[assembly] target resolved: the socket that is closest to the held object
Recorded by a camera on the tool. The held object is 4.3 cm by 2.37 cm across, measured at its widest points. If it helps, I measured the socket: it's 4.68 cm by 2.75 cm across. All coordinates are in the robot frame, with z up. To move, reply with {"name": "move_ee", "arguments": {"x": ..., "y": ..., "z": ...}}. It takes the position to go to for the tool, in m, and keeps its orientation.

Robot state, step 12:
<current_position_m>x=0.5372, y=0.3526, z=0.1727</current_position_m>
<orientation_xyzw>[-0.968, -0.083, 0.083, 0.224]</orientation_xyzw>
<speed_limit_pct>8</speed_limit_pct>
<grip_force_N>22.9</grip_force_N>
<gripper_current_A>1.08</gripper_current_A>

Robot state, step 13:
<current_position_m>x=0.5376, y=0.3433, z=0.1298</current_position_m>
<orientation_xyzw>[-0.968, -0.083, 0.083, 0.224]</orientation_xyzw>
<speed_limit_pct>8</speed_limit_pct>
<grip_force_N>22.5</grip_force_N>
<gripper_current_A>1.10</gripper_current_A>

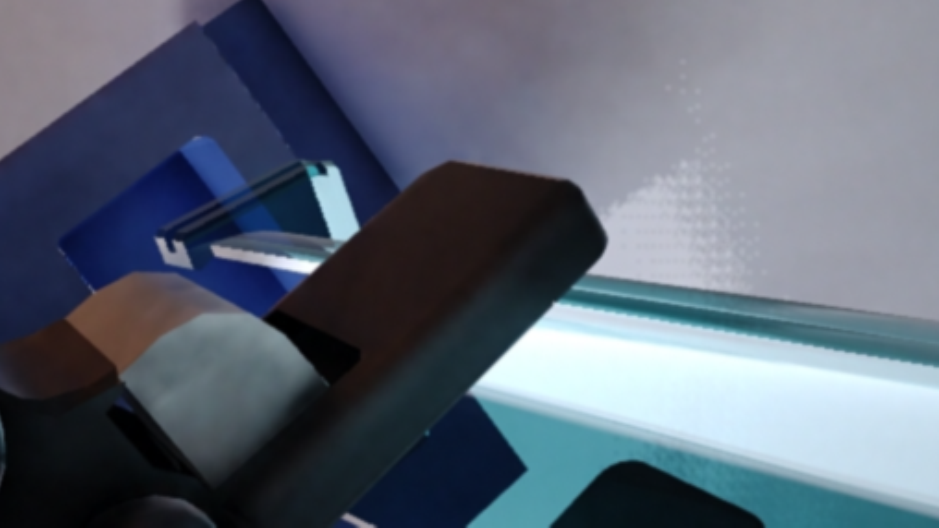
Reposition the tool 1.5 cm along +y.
{"name": "move_ee", "arguments": {"x": 0.5376, "y": 0.3583, "z": 0.1298}}
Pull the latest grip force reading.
22.5 N
